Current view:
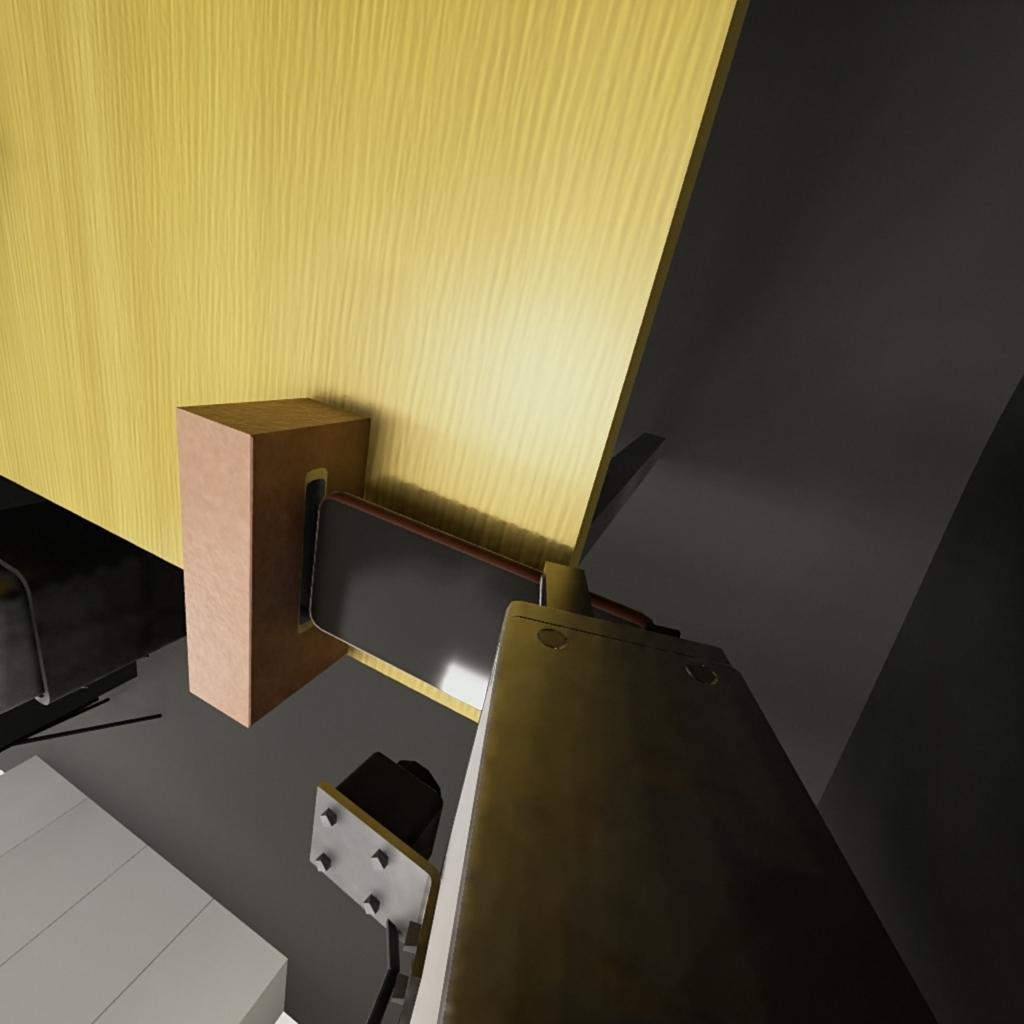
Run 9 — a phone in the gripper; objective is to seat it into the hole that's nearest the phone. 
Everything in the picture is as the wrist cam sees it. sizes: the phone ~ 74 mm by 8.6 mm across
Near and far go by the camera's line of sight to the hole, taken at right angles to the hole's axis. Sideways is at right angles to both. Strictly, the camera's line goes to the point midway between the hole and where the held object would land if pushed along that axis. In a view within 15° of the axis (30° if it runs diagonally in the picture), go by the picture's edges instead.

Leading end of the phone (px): (318, 557)
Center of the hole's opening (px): (311, 554)
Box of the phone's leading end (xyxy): [307, 493, 330, 617]
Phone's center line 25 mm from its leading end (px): (360, 576)
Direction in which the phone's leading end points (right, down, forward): [-0.90, -0.34, 0.27]
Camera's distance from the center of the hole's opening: 25.0 cm
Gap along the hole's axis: 2.0 mm
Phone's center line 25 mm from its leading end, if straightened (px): (360, 576)
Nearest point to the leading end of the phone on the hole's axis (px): (315, 556)

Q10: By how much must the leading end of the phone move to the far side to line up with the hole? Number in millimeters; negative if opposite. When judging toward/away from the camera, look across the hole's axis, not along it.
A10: -2.6

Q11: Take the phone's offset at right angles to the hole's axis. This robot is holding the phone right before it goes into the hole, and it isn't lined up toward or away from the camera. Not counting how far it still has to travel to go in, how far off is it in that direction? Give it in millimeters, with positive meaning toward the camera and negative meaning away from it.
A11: -2.6 mm

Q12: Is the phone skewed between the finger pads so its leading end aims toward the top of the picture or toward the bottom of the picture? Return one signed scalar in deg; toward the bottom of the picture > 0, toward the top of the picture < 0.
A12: -1.1

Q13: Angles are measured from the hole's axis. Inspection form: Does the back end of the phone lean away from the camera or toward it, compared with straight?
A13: The back end leans 2.0° away from the camera.

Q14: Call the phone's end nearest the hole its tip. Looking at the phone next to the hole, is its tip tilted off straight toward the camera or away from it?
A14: Its tip is tilted off toward the camera.
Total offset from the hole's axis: 2.6 mm
